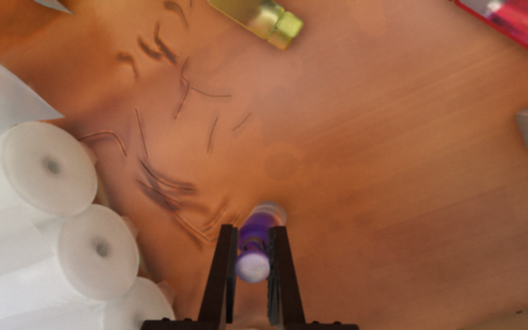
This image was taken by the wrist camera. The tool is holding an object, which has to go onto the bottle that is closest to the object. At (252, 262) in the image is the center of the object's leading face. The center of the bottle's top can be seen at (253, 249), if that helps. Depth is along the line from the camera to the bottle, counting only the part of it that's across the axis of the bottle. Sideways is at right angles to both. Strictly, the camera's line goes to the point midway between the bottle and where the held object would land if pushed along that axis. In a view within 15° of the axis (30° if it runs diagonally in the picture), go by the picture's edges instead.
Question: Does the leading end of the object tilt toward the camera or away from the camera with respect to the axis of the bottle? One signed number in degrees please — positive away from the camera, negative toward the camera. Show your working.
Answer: Leading end at (252, 262)
10 mm back along its center line: (252, 273)
If it were straight, that would be at (248, 273)
The difference has a component of 1.7 px toward the camera
At about 1.74 px/mm, that's 1.7 / 1.74 = 1.0 mm
Its tail end leans asin(1.0 / 10) = 6° that way, so its leading end points away from the camera
Answer: +6

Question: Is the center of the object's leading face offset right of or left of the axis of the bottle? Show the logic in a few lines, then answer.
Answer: Leading end at (252, 262), bottle at (253, 249)
Gap along the axis ≈ 18.6 mm
Pushed straight on, it lands at (260, 245)
Its miss has a component of 5.0 px right
Scale that way ≈ 1.76 px/mm
Offset = 5.0 / 1.76 = 2.8 mm
Answer: right

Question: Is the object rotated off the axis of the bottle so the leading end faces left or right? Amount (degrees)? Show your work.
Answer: Leading end at (252, 262)
10 mm back along its center line: (252, 273)
If it were straight, that would be at (248, 273)
The difference has a component of 3.9 px right
At about 2.05 px/mm, that's 3.9 / 2.05 = 1.9 mm
Its tail end leans asin(1.9 / 10) = 11° that way, so its leading end points left
Answer: 11° left

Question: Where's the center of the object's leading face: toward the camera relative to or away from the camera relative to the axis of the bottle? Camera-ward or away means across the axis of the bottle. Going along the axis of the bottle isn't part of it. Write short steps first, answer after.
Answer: Leading end at (252, 262), bottle at (253, 249)
Gap along the axis ≈ 18.6 mm
Pushed straight on, it lands at (260, 245)
Its miss has a component of 6.4 px toward the camera
Scale that way ≈ 1.55 px/mm
Offset = 6.4 / 1.55 = 4.1 mm
Answer: toward

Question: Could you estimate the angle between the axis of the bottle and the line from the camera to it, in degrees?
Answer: 31

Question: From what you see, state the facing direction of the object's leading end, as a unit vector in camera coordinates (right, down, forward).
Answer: [-0.02, -0.25, 0.97]

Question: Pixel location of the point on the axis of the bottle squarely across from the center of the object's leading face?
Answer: (245, 266)
